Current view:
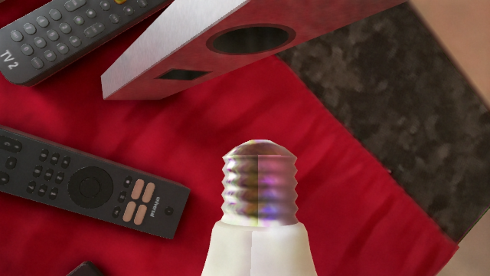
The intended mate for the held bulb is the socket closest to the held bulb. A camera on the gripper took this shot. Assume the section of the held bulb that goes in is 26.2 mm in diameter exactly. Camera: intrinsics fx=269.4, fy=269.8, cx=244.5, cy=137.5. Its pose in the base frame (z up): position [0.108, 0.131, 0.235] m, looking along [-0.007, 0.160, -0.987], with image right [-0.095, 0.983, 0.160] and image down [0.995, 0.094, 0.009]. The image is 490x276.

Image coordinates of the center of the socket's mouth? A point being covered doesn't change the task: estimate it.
(250, 41)
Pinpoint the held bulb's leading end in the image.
(259, 141)
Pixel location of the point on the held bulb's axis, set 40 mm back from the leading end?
(259, 260)
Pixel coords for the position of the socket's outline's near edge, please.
(249, 27)
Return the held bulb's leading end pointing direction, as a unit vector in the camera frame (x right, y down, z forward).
[0.01, -0.99, 0.16]
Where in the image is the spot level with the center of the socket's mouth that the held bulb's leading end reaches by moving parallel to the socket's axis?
(249, 37)
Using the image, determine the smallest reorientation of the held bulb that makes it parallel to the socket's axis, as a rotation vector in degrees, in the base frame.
[-2, 9, 8]
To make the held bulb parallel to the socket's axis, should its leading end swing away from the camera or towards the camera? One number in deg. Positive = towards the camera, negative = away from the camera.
11
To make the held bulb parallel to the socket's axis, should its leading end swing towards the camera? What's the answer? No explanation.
Yes
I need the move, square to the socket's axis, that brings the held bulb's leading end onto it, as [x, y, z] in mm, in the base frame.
[-0.3, 1.3, -4.8]
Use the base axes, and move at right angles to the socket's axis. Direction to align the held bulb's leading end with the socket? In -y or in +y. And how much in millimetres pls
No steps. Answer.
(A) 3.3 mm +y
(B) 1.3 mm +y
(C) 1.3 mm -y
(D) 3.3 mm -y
B
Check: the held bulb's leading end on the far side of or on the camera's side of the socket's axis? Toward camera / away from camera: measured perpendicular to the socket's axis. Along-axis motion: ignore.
Camera's side
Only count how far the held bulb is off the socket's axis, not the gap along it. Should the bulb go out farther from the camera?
Yes
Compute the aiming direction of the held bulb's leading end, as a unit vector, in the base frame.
[-0.99, -0.06, -0.16]
